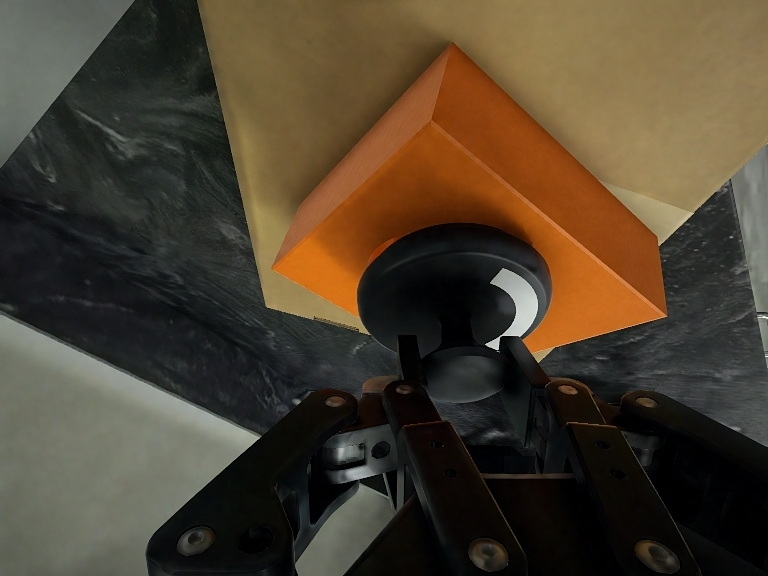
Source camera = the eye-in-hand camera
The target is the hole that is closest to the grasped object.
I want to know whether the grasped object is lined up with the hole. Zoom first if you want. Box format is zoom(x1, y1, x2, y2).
zoom(270, 40, 640, 410)
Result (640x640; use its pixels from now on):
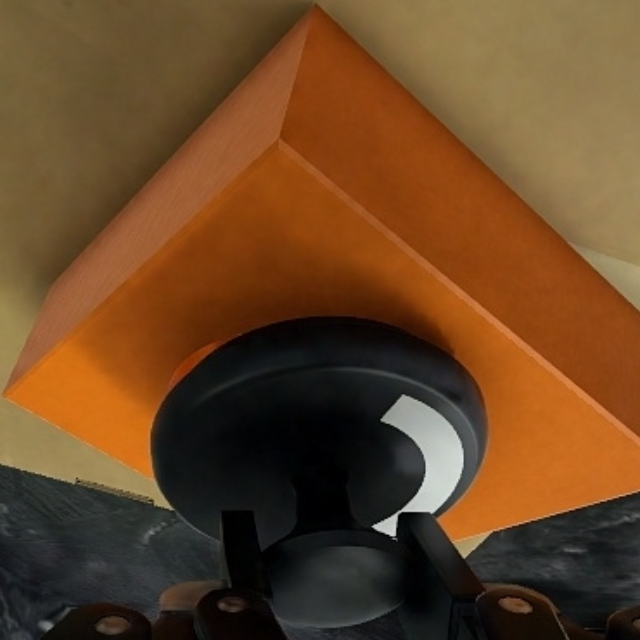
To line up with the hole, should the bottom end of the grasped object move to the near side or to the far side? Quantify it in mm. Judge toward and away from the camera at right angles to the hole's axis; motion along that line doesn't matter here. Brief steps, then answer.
Leading end at x=312, y=423, hole at x=308, y=428
Gap along the axis ≈ 10.6 mm
Pushed straight in, it lands at x=318, y=388
Its miss has a component of 41.8 px to the near side
Scale that way ≈ 2.3 px/mm
Offset = 41.8 / 2.3 = 18.2 mm
Final answer: far side, 18.2 mm
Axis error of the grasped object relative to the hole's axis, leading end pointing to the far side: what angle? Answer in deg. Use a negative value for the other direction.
7
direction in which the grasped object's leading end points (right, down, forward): [0.00, -0.76, 0.64]
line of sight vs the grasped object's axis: 50 degrees
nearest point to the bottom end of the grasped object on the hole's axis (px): x=301, y=462
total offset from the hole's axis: 18.2 mm
